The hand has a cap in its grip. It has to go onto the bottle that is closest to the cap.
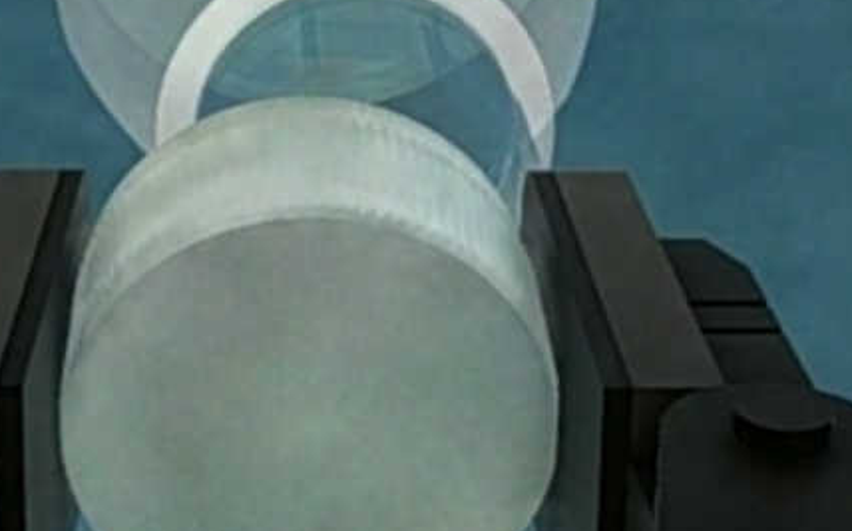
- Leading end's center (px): (304, 296)
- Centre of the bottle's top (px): (367, 220)
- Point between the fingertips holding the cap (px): (306, 336)
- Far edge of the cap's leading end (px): (324, 482)
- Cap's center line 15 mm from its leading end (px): (309, 422)
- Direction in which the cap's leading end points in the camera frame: [-0.01, -0.35, 0.94]
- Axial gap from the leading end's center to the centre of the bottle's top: 6.1 mm
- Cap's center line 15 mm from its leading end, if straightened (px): (311, 399)
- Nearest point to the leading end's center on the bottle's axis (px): (371, 255)
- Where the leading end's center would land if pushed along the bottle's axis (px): (302, 259)

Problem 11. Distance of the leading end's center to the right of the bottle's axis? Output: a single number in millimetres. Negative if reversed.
-4.8

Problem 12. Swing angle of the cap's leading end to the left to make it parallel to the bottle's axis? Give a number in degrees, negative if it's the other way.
1

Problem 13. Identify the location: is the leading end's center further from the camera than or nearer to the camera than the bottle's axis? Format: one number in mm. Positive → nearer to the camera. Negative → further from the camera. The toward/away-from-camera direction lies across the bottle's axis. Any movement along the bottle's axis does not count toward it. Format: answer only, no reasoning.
-2.5

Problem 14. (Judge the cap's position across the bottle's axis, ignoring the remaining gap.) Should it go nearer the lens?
Yes

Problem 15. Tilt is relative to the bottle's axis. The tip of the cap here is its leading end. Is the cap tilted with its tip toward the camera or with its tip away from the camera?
It's tilted 6° with its tip toward the camera.
